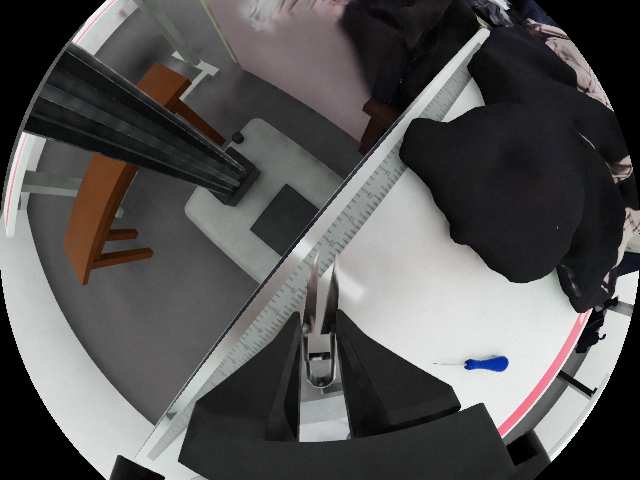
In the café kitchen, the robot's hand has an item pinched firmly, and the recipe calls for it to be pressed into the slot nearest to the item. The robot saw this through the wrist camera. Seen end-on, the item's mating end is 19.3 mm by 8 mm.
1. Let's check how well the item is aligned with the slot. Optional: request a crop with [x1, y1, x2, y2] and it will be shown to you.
[260, 290, 380, 410]
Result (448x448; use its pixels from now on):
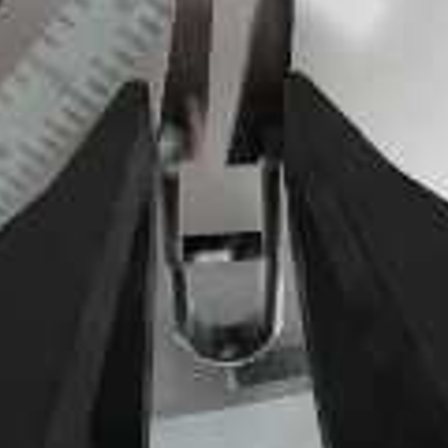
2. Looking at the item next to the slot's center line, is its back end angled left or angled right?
right
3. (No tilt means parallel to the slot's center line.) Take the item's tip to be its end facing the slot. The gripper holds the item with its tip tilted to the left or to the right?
The tip is tilted to the left.
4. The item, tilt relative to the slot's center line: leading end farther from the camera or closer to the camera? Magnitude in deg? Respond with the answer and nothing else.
farther, 25 degrees
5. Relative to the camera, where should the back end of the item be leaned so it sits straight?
Away from the camera
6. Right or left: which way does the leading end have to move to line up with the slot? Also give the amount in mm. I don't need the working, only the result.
right, 8.8 mm
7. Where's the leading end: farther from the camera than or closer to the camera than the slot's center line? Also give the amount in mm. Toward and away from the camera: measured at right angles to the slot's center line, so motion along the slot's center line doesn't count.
farther, 4.5 mm
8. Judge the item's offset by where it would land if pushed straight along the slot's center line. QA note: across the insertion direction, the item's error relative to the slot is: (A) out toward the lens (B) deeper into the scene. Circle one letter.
B
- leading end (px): (227, 349)
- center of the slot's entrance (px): (280, 363)
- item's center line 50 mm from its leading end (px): (227, 207)
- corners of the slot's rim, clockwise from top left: (227, 358), (330, 336), (336, 367), (227, 390)
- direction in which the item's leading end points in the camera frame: [0.00, 0.90, 0.43]
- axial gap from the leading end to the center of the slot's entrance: 4.5 mm
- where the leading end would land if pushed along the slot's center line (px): (233, 364)
